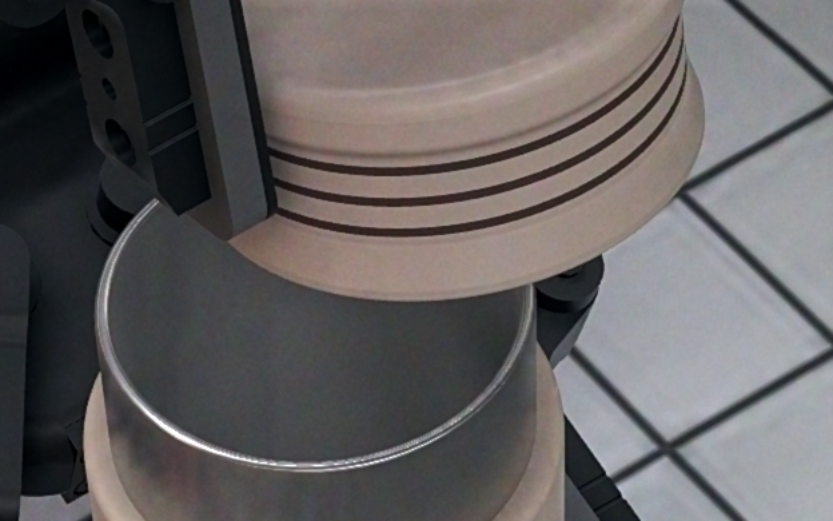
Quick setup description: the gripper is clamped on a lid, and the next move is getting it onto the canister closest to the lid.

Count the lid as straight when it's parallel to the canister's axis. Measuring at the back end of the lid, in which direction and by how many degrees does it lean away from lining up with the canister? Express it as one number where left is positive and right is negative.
+5°
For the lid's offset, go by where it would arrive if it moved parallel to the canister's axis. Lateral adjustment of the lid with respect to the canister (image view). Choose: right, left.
Left
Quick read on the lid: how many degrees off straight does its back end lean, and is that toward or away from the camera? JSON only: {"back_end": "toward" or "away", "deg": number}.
{"back_end": "away", "deg": 10}
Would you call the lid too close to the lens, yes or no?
No
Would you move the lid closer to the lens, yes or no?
Yes
